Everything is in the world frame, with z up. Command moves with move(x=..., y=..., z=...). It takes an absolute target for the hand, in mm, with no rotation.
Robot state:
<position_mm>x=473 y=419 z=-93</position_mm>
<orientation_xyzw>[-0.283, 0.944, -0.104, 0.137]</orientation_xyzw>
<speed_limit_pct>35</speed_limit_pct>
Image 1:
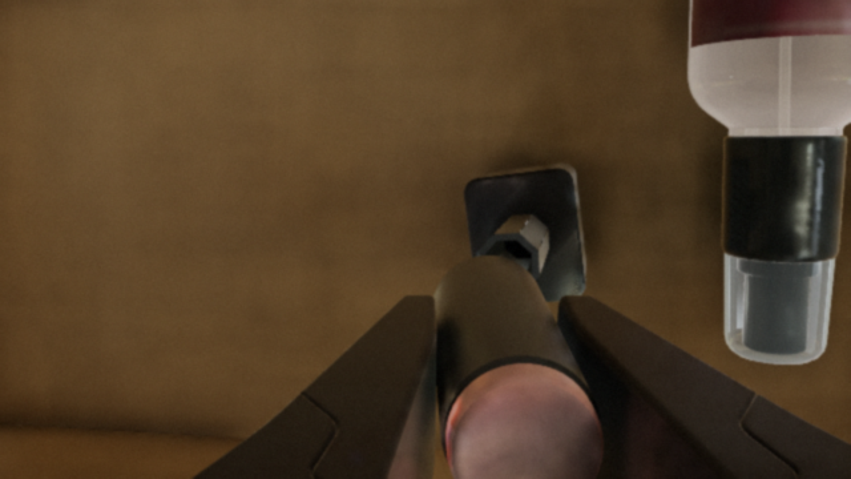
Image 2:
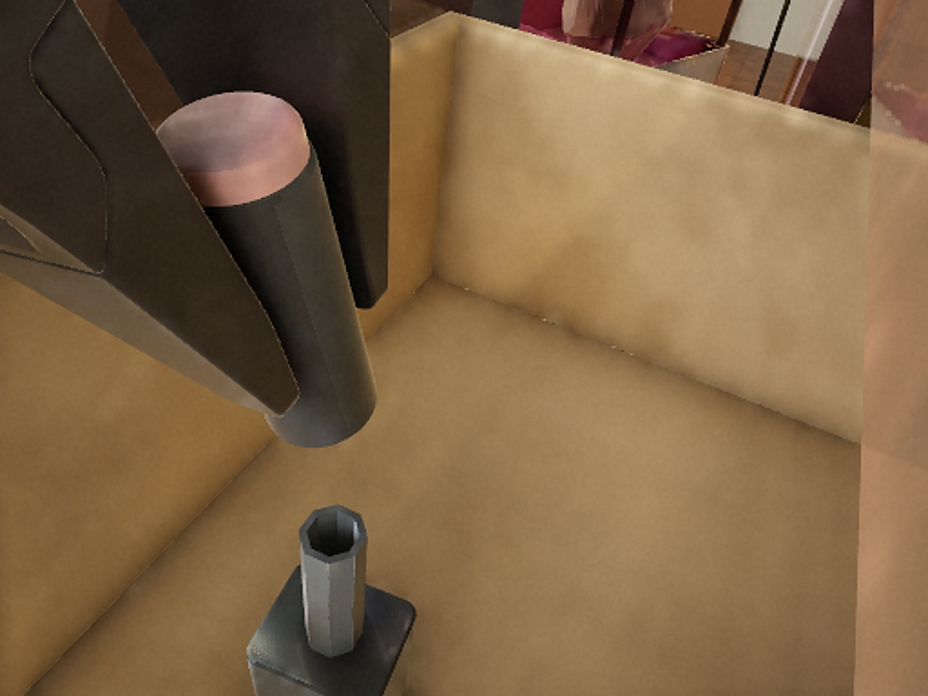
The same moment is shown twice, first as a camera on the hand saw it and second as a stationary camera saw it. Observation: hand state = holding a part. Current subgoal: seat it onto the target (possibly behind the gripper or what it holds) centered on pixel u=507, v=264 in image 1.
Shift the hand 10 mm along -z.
move(x=473, y=419, z=-103)
